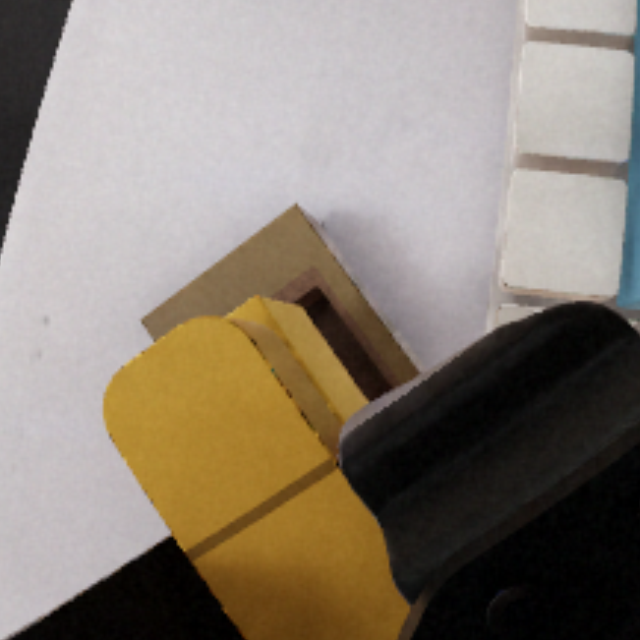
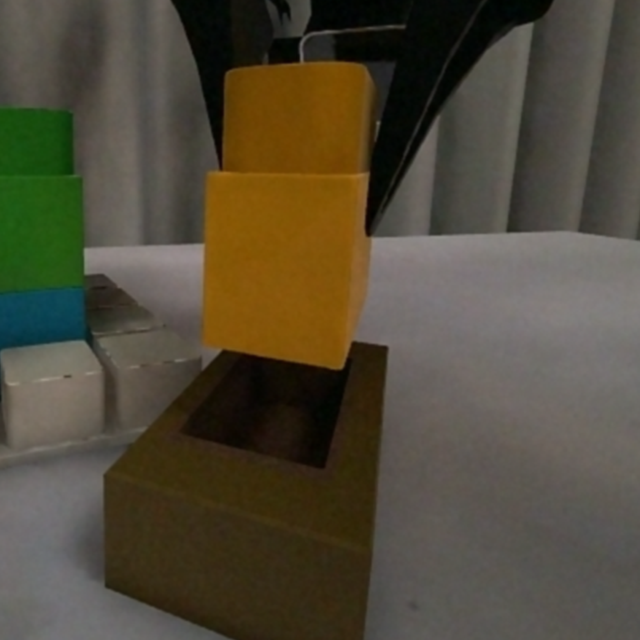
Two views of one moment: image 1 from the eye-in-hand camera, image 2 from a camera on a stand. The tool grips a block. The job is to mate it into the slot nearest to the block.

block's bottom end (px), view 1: (326,462)
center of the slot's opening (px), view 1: (342,433)
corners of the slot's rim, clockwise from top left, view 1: (212,361), (317,284), (478,503), (366,578)
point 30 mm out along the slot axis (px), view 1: (319,448)
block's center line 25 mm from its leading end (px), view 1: (302,480)
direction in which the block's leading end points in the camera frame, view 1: [0.18, 0.21, 0.96]
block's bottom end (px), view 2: (297,317)
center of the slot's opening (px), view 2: (279,389)
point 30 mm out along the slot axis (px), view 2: (286,278)
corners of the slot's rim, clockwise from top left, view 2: (252,341), (352,358), (324,469), (176,432)
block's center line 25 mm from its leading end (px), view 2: (303,220)
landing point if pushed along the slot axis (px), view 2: (292,386)
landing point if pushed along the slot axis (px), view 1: (340,451)

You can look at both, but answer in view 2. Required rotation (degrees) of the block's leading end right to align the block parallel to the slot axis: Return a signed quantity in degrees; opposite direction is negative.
0

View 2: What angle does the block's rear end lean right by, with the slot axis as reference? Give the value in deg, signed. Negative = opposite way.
0

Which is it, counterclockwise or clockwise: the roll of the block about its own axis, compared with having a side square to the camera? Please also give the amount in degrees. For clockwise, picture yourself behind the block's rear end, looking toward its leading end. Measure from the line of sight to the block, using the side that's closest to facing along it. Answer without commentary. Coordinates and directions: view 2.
10 deg clockwise

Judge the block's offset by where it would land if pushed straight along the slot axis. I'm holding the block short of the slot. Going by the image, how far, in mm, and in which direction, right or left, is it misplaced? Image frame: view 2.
3.3 mm, right

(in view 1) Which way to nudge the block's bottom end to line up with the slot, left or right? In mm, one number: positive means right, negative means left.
0.4

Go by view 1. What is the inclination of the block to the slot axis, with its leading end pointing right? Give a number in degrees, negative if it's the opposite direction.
0

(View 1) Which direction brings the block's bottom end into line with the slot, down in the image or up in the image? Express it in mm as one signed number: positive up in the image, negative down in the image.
4.2

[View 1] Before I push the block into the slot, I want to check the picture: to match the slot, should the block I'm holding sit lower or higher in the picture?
higher
